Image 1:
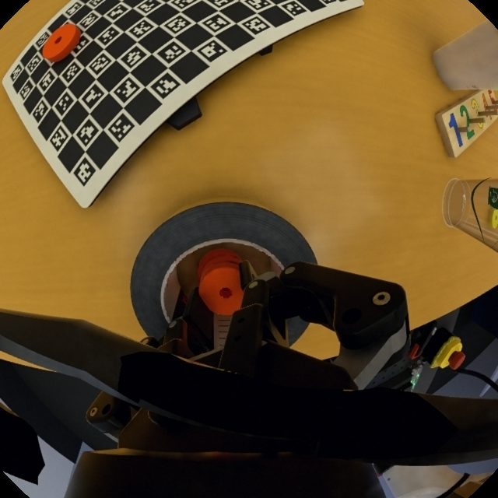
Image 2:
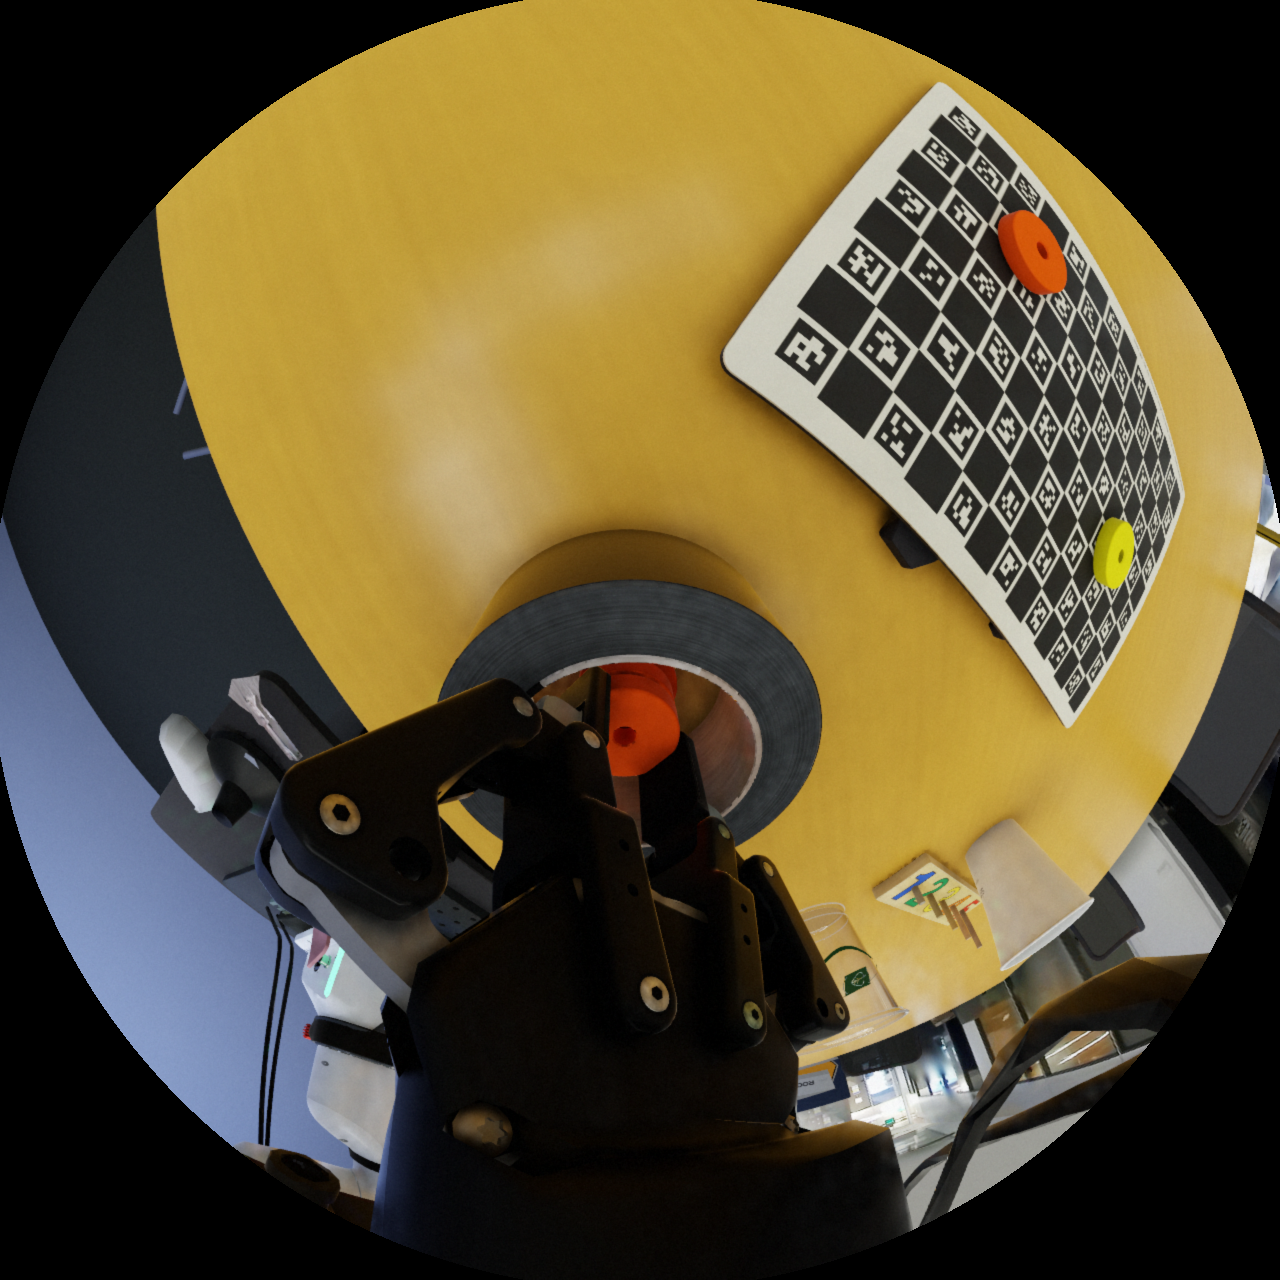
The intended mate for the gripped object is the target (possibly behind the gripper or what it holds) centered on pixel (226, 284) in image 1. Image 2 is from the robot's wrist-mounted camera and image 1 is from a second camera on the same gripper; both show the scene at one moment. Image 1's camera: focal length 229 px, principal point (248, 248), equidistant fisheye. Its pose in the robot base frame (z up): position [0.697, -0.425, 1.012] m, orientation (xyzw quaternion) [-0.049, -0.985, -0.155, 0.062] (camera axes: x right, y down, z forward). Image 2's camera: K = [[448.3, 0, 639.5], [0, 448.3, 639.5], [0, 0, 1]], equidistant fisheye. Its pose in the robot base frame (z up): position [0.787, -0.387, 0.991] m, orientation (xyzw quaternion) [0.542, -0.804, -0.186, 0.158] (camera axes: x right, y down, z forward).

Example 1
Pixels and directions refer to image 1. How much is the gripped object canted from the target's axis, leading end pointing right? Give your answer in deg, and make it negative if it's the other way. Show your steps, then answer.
Leading end at (226, 286)
10 mm back along its center line: (225, 292)
If it were straight, that would be at (226, 292)
The difference has a component of 0.9 px left
At about 1.53 px/mm, that's 0.9 / 1.53 = 0.6 mm
Its tail end leans asin(0.6 / 10) = 3° that way, so its leading end points right
Answer: 3
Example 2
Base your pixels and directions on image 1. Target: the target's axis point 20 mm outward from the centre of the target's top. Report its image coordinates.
(227, 298)
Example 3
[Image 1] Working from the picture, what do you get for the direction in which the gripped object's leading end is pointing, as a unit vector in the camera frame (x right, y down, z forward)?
[-0.08, -0.30, 0.95]
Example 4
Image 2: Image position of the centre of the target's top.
(624, 714)
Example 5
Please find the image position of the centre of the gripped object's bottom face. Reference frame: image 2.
(624, 718)
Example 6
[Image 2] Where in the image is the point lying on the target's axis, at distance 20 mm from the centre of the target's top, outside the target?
(625, 753)
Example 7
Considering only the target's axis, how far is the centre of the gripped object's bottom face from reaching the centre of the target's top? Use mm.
2.6 mm
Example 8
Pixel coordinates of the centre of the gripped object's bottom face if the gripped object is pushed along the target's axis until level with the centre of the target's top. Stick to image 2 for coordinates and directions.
(624, 714)
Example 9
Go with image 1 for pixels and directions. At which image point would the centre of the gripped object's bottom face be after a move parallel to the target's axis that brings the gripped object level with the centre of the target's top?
(225, 284)
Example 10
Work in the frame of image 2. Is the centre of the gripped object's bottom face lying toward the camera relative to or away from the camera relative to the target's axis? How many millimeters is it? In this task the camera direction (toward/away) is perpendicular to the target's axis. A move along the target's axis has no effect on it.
0.1 mm toward
